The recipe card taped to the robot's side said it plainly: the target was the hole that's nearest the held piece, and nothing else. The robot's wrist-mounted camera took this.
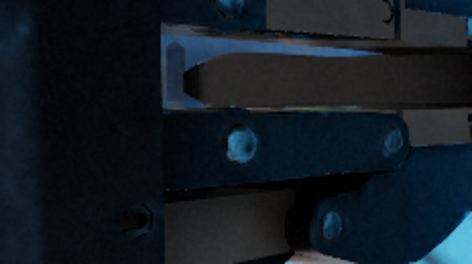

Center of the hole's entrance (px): [176, 74]
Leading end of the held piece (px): [189, 82]
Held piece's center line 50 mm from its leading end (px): [386, 81]
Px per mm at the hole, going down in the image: 4.9
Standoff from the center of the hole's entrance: 1.1 mm
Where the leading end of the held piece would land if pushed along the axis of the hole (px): [184, 82]
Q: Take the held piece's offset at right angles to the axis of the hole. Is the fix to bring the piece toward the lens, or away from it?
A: Toward the lens, 1.7 mm.
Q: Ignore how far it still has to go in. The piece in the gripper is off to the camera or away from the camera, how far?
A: Away from the camera, 1.7 mm.
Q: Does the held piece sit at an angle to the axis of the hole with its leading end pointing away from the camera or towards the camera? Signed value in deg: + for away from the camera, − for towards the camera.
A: 4
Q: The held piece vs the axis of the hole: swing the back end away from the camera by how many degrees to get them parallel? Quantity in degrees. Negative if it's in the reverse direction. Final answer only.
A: 4
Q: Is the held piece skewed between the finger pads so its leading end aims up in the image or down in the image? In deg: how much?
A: Down, 1°
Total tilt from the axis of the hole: 4°
